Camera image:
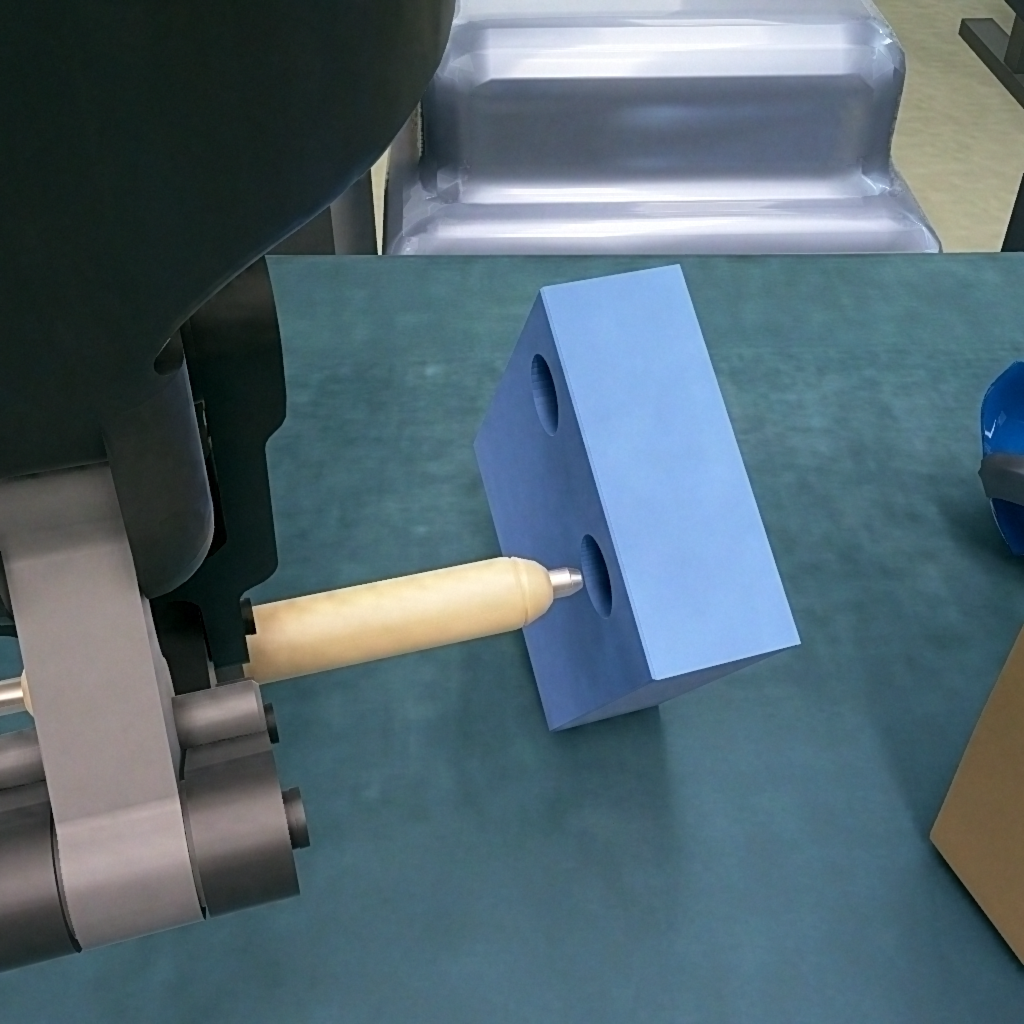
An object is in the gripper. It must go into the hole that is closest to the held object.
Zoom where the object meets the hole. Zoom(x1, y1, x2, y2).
zoom(310, 330, 720, 740)
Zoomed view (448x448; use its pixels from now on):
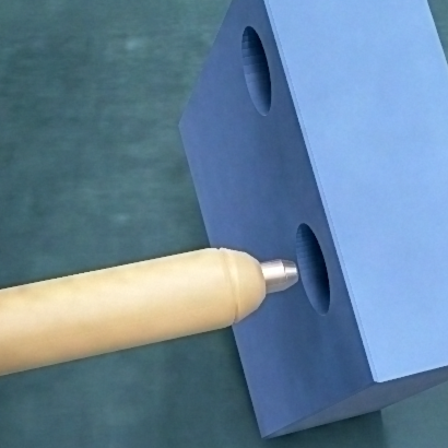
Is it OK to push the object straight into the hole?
Yes. It's lined up and straight, so push it straight in.
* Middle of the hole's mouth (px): x=312, y=269
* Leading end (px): x=296, y=271
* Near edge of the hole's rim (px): x=326, y=266
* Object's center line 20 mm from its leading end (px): x=176, y=296
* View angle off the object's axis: 74°
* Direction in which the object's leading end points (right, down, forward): [0.95, -0.18, 0.24]
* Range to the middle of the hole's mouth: 21.3 cm
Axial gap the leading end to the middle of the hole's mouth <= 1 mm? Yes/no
No
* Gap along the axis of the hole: 3 mm
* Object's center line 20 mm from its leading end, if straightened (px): x=176, y=298
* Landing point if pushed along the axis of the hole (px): x=312, y=267
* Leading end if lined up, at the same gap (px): x=295, y=273
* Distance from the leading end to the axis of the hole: 1 mm
